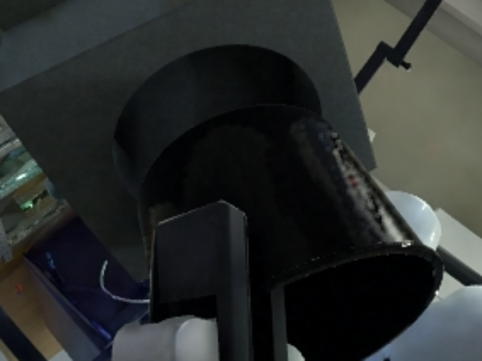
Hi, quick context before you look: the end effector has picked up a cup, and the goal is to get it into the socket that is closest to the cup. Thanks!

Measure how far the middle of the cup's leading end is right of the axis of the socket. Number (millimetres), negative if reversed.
+0.4

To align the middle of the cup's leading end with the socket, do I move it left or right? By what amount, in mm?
left, 0.4 mm

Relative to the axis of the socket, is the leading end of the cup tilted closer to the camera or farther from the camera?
closer

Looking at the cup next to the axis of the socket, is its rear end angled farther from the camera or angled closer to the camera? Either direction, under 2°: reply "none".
farther

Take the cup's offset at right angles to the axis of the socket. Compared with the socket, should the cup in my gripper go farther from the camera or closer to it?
It should go closer to the camera.

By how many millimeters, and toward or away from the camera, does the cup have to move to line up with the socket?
7.9 mm toward the camera.

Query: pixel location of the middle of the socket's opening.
x=221, y=142

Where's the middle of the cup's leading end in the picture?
x=242, y=184

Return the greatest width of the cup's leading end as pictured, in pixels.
207 px

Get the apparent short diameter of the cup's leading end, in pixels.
134 px

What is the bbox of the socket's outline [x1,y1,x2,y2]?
[112, 44, 321, 219]

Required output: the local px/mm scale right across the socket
2.9

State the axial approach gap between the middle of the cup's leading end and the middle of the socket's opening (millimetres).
14.6 mm

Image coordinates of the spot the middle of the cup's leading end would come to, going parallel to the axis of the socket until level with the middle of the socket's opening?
x=229, y=157
